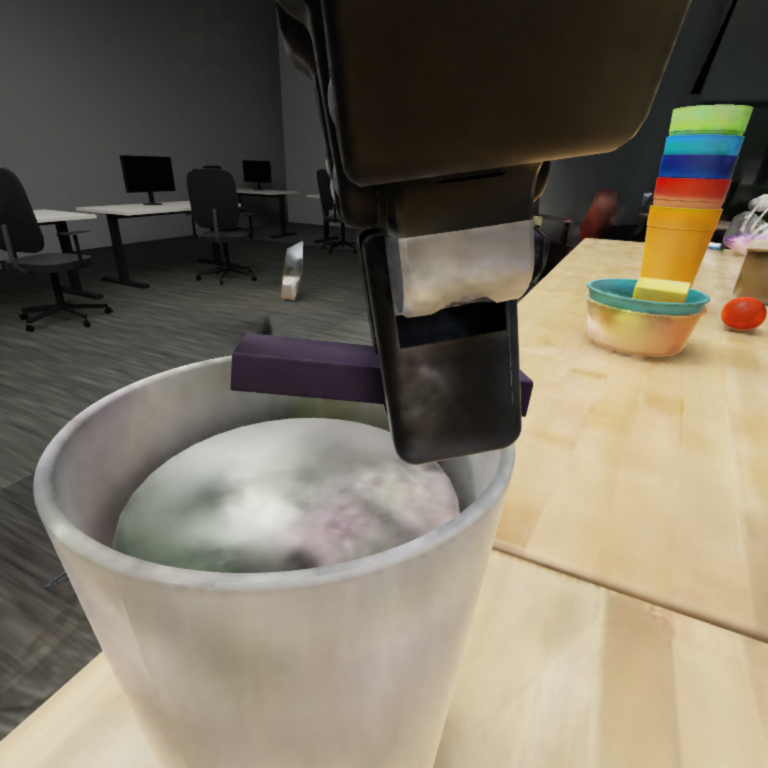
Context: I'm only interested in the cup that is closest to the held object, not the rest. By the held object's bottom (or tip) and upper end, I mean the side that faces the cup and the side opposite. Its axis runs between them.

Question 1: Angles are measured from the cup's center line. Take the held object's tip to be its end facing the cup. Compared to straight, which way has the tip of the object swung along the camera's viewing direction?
Toward the camera

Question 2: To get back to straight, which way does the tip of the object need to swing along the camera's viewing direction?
Away from the camera

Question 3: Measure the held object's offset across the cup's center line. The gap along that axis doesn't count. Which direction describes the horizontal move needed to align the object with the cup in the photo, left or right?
Left

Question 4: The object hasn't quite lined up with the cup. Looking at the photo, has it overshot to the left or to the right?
It has overshot to the right.

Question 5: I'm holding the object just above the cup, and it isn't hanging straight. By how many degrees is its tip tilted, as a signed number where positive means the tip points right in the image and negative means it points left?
-6°

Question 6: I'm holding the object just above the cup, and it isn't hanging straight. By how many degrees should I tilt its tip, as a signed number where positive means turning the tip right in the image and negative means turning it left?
6°

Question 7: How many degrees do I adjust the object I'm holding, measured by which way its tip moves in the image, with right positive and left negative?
6°

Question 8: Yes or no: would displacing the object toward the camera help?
No

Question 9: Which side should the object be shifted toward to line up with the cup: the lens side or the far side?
the far side
